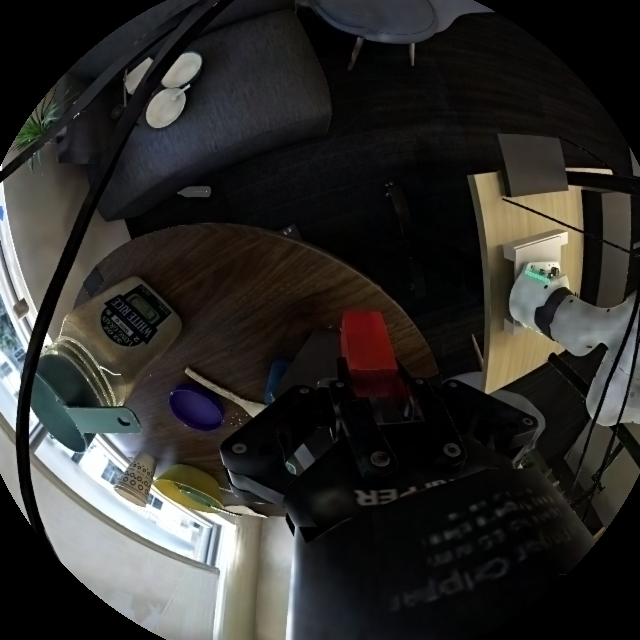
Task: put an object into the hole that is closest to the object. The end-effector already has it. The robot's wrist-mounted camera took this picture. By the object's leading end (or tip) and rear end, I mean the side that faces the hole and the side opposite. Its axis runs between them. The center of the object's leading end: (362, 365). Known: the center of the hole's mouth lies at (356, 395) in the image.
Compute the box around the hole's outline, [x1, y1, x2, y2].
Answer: [334, 371, 384, 425]

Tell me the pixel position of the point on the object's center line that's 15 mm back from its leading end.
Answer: (364, 350)

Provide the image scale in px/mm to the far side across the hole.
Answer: 0.8

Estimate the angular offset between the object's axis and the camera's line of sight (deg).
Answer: 43

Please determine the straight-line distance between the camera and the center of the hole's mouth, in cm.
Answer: 19.9 cm

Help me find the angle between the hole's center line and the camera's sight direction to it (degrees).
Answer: 48

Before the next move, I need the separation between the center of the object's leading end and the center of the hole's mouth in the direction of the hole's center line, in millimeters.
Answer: 26.6

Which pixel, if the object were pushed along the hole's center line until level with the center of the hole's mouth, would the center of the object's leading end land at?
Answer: (357, 390)

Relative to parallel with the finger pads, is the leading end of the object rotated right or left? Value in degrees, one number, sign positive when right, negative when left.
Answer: -2

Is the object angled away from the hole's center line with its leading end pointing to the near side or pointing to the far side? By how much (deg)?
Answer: 12° to the far side

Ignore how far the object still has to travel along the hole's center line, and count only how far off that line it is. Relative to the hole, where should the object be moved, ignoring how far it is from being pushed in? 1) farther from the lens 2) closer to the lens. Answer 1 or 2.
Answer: 2

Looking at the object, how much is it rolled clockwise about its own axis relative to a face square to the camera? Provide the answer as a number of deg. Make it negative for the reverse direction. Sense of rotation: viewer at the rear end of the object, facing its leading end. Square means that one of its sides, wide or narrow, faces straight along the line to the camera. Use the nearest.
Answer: -15

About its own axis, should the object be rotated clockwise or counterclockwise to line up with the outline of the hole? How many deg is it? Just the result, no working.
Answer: 1° counterclockwise

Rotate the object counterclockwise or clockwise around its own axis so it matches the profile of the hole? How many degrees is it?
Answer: 1° counterclockwise
